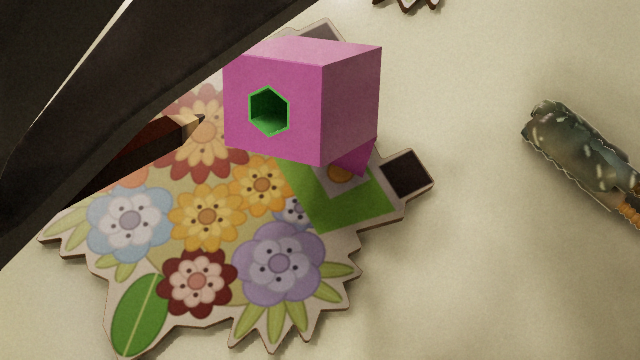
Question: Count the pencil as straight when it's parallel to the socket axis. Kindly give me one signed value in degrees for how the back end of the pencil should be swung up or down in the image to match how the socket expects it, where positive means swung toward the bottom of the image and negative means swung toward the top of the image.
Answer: -4°
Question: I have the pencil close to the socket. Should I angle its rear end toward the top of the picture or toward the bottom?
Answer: Top
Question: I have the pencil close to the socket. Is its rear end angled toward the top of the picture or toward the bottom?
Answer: Bottom
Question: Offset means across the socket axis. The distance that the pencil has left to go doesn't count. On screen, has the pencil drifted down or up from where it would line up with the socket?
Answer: Up
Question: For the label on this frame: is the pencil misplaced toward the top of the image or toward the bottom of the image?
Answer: Top
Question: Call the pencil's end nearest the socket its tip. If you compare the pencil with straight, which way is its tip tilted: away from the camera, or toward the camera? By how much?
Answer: Away from the camera, 10 degrees
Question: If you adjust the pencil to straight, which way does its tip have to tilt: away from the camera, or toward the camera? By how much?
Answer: Toward the camera, 10 degrees
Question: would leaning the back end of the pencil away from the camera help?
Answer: yes
